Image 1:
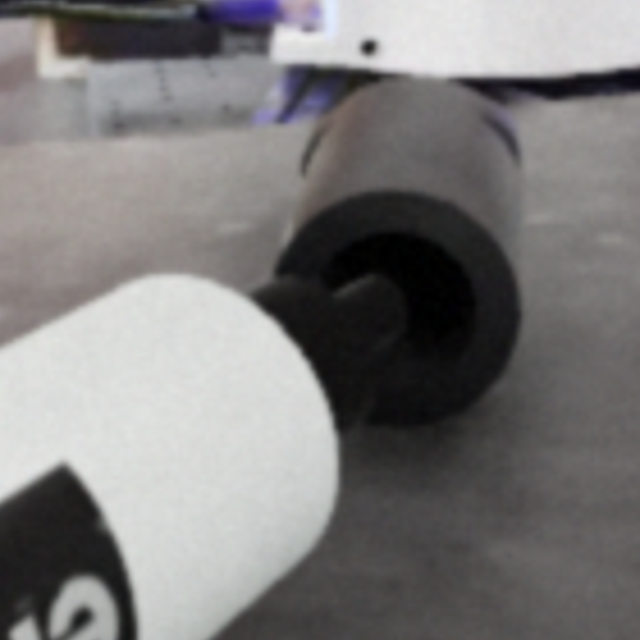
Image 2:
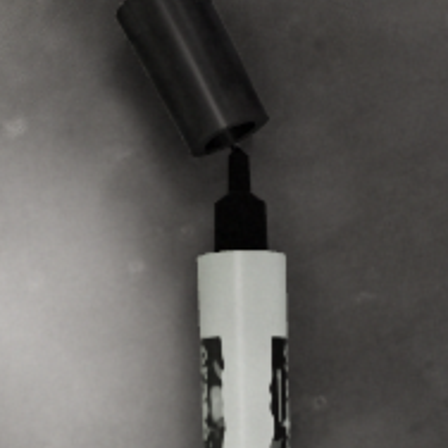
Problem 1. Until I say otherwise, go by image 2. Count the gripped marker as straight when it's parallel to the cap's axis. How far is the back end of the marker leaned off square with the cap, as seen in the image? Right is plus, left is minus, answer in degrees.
-24°

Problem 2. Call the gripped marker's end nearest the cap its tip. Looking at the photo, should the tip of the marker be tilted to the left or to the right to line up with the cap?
To the left.

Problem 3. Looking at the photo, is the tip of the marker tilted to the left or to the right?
To the right.

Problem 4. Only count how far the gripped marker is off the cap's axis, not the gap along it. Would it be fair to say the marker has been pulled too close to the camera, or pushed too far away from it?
pulled

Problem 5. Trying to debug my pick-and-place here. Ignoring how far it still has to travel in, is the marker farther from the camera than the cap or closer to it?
Closer

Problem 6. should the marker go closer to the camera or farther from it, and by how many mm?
farther from the camera, 2.0 mm
